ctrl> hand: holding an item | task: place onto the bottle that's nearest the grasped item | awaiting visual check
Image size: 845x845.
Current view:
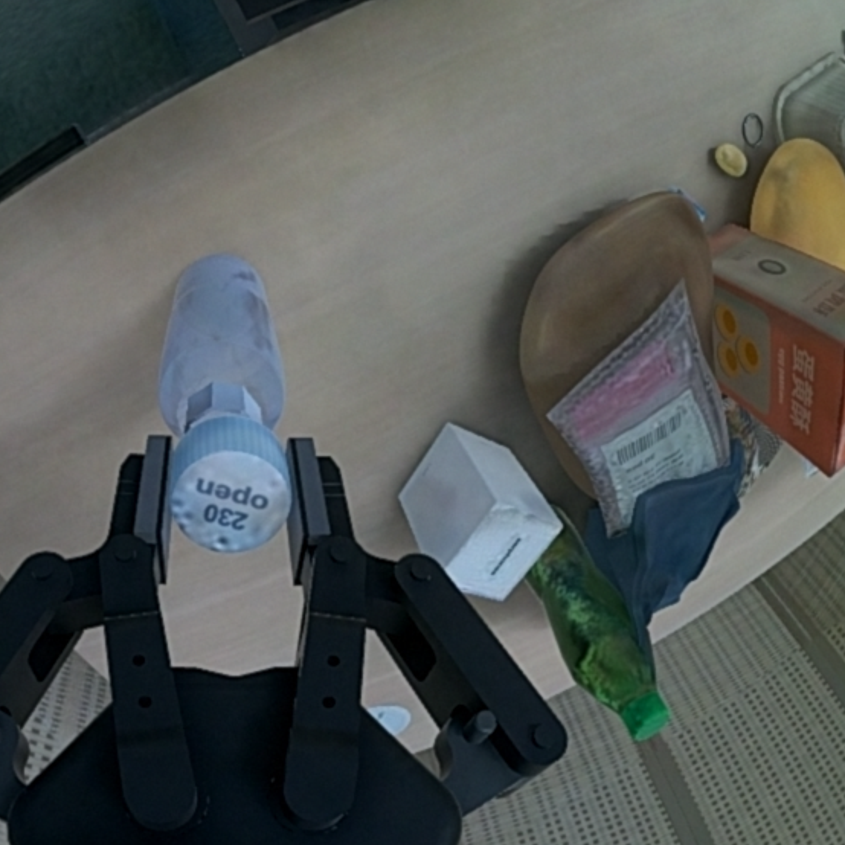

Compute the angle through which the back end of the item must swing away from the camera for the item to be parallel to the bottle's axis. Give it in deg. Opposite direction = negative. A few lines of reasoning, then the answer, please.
If it were straight, the item would be seen about 34° from end-on
It's seen about 27° from end-on
Its back end leans 34 - 27 = 7° nearer to the camera, so its leading end points further from the camera
=> +7
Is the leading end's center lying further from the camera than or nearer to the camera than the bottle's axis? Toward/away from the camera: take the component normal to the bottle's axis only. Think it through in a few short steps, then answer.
Leading end at [229, 466], bottle at [222, 442]
Gap along the axis ≈ 26.8 mm
Pushed straight on, it lands at [227, 422]
Its miss has a component of 19.9 px nearer to the camera
Scale that way ≈ 2.56 px/mm
Offset = 19.9 / 2.56 = 7.8 mm
=> nearer
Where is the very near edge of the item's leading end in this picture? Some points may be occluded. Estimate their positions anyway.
[227, 413]
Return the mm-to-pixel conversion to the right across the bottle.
2.9
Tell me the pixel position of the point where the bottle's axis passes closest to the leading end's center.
[222, 488]
